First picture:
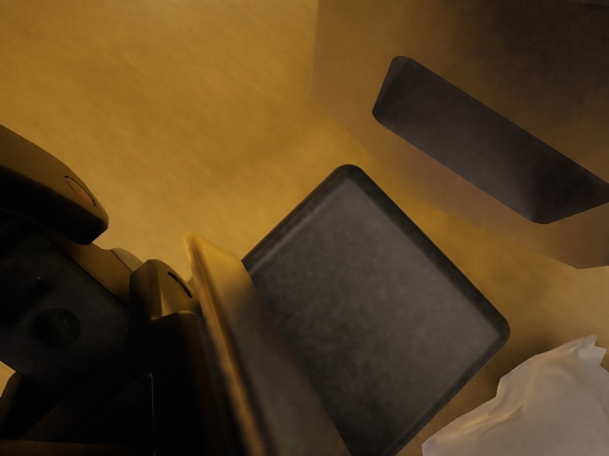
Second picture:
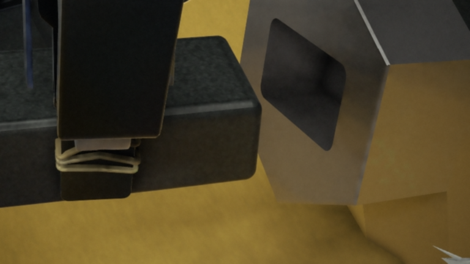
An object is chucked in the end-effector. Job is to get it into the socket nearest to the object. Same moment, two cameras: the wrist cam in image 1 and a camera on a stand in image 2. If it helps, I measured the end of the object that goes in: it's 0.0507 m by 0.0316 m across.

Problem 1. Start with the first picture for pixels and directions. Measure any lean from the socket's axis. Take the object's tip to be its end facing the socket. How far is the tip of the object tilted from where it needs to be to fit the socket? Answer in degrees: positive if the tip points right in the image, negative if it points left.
+13°

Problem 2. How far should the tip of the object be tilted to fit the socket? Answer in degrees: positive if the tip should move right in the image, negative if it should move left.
-13°

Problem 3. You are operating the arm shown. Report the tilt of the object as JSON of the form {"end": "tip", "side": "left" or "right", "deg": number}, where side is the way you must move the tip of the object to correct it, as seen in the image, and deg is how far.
{"end": "tip", "side": "left", "deg": 13}

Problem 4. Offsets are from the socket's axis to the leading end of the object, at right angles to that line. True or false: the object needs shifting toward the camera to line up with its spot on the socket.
True

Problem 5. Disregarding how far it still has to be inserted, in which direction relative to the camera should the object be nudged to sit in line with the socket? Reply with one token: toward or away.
toward

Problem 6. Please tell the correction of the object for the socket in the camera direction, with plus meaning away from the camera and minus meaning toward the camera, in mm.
-7 mm

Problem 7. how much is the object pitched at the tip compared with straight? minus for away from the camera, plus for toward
+5°

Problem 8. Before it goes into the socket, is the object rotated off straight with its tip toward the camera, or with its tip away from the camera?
It's rotated with its tip toward the camera.

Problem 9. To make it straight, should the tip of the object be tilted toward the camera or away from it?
The tip should be tilted 5° away from the camera.
